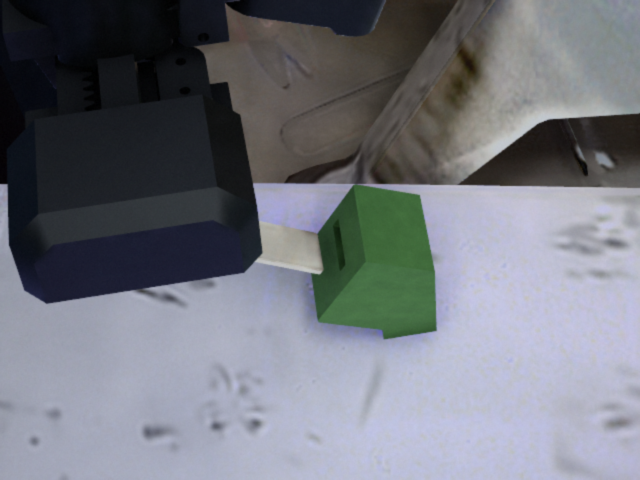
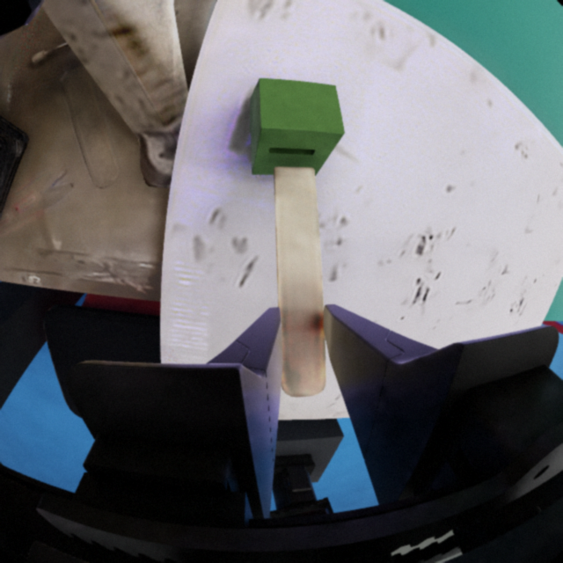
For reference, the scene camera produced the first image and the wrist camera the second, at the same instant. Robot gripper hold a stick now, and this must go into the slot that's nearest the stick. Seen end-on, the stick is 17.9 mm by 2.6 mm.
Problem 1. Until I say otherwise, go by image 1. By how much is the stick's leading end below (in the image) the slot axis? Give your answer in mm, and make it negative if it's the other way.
4.2
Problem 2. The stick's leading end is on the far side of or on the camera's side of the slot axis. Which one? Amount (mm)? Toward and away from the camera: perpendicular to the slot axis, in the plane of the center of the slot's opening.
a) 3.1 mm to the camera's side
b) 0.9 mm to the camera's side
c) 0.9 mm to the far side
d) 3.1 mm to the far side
d
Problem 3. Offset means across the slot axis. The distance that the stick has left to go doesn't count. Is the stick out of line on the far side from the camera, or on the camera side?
On the far side from the camera, 3.1 mm.
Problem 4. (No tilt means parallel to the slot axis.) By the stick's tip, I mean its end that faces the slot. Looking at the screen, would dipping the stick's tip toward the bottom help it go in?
No
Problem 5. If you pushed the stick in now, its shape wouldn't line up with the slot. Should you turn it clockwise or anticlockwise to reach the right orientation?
Turn it clockwise.
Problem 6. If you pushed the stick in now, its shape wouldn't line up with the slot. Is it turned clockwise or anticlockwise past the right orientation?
It's turned anticlockwise past it.
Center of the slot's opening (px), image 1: (339, 244)
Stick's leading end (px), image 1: (319, 253)
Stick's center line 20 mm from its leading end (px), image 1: (269, 243)
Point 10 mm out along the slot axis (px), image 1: (313, 241)
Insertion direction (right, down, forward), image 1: [0.91, 0.13, 0.40]
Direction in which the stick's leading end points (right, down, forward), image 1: [0.89, 0.18, 0.42]
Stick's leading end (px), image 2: (293, 167)
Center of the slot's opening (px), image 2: (291, 151)
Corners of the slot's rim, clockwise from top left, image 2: (269, 147), (315, 149), (312, 155), (267, 153)
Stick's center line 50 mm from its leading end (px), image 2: (300, 280)
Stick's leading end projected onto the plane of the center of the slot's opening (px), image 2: (293, 156)
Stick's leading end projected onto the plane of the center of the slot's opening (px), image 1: (334, 255)
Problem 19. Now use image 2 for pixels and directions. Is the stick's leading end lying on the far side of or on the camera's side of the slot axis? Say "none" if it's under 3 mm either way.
Far side
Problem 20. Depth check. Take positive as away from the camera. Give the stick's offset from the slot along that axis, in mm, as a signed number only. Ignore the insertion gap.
+5.2
